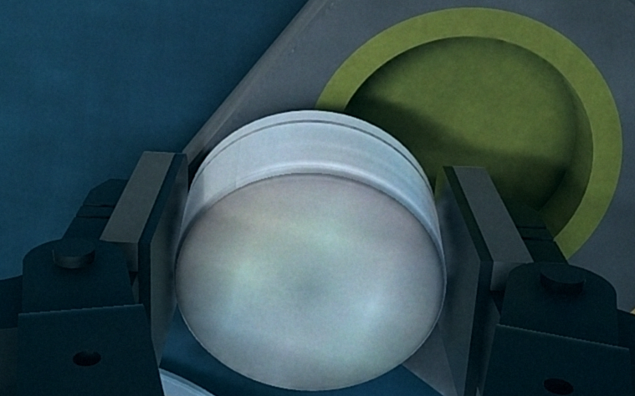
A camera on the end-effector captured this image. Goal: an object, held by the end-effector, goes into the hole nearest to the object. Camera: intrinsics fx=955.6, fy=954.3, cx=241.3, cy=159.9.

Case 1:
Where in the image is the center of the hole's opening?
(460, 162)
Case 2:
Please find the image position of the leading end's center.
(309, 222)
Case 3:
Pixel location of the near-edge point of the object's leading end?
(285, 111)
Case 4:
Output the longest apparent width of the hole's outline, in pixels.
264 px
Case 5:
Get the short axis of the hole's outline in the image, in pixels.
238 px
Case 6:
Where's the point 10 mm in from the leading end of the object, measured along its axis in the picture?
(309, 256)
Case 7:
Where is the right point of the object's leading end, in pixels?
(435, 203)
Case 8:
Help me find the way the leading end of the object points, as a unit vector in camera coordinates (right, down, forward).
[0.07, -0.48, 0.87]
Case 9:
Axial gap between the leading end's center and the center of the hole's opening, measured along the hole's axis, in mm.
3.0 mm
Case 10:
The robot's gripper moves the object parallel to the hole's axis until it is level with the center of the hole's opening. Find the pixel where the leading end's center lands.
(309, 214)
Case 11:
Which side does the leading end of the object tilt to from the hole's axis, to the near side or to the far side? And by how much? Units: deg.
Near side, 8°
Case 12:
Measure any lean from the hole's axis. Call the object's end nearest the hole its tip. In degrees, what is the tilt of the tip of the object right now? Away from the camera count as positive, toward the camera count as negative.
-8°
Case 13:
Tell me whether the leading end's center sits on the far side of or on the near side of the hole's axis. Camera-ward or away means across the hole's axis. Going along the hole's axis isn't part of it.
Far side
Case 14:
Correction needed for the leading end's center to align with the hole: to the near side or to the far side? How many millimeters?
Near side, 4.8 mm
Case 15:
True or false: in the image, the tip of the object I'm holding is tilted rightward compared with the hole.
True
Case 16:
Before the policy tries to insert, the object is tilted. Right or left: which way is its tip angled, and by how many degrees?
Right, 2 degrees
